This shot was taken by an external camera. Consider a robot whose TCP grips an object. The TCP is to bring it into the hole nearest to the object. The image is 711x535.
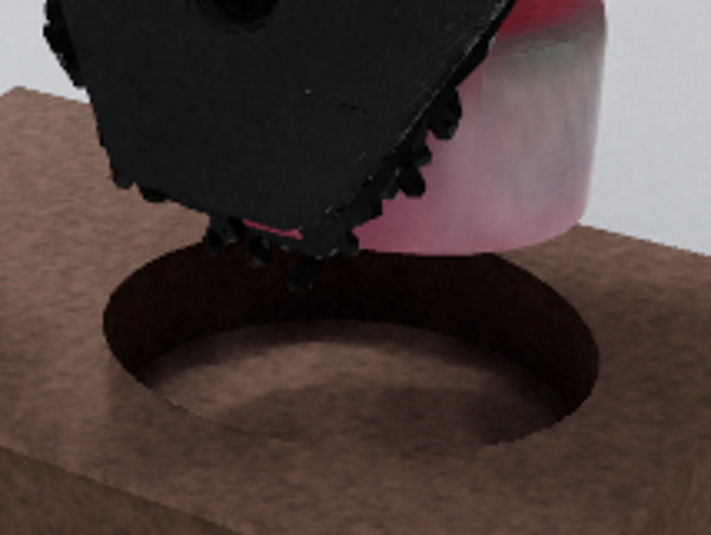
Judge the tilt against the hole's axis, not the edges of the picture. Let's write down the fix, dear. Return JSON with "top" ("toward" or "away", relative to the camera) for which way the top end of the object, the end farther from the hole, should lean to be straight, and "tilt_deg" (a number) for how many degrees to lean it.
{"top": "toward", "tilt_deg": 2}
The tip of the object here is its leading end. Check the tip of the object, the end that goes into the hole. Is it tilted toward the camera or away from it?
Toward the camera
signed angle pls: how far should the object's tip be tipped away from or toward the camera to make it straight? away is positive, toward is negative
+2°
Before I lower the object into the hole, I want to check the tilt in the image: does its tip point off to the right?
No
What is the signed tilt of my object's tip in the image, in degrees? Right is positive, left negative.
-5°
